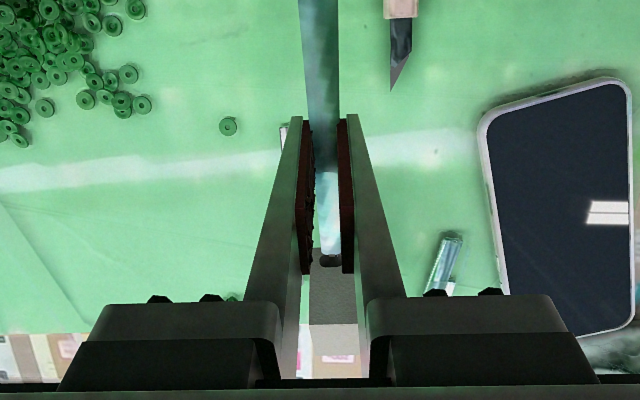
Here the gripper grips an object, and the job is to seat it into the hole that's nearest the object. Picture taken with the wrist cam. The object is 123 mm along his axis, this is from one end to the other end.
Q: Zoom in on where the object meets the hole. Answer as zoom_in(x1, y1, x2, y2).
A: zoom_in(300, 220, 400, 320)
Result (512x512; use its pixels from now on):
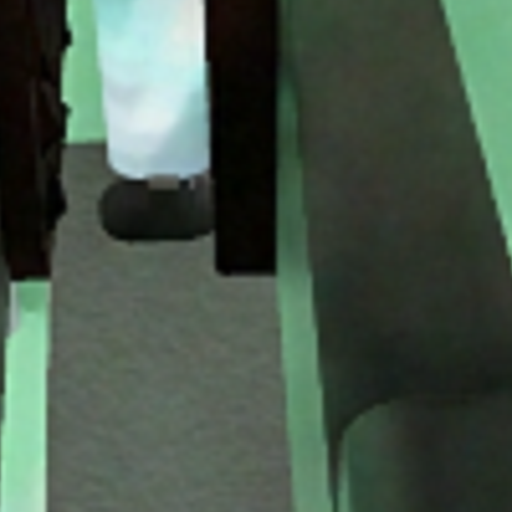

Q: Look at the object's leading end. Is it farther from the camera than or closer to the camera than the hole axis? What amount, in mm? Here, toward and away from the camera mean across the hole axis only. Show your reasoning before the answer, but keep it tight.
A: Leading end at (161, 158), hole at (160, 208)
Gap along the axis ≈ 13.8 mm
Pushed straight in, it lands at (167, 234)
Its miss has a component of 25.9 px closer to the camera
Scale that way ≈ 9.7 px/mm
Offset = 25.9 / 9.7 = 2.7 mm
So: 2.7 mm closer

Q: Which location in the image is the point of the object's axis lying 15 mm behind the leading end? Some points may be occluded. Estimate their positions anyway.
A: (156, 65)

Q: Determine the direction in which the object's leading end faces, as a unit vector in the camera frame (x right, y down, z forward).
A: [0.05, 0.60, 0.80]

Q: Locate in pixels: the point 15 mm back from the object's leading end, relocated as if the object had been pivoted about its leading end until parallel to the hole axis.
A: (154, 65)
